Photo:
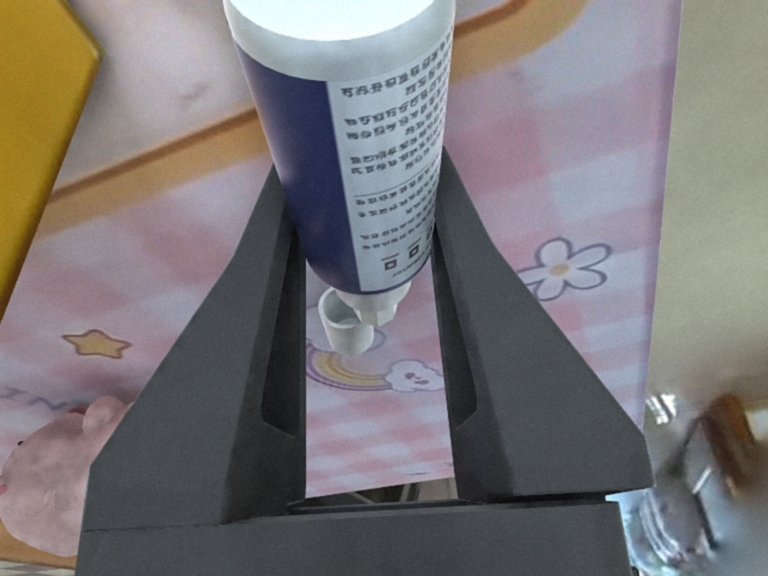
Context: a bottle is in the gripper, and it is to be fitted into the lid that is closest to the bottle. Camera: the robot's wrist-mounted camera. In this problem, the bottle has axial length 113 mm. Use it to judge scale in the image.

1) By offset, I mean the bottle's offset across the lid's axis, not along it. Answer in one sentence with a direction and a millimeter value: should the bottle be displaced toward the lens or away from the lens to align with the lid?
It should be displaced 9.1 mm away from the lens.
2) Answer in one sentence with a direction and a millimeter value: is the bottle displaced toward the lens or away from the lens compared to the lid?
It is displaced 9.1 mm toward the lens.
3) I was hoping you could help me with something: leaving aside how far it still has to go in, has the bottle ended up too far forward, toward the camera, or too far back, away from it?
forward
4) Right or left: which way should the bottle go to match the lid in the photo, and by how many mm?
Left, 9.8 mm
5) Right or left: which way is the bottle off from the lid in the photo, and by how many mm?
Right, 9.8 mm
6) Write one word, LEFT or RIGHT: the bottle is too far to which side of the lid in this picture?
RIGHT
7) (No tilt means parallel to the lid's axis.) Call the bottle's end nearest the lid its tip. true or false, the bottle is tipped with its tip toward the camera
false
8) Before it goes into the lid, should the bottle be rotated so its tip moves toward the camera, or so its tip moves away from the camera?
It should be rotated so its tip moves toward the camera.
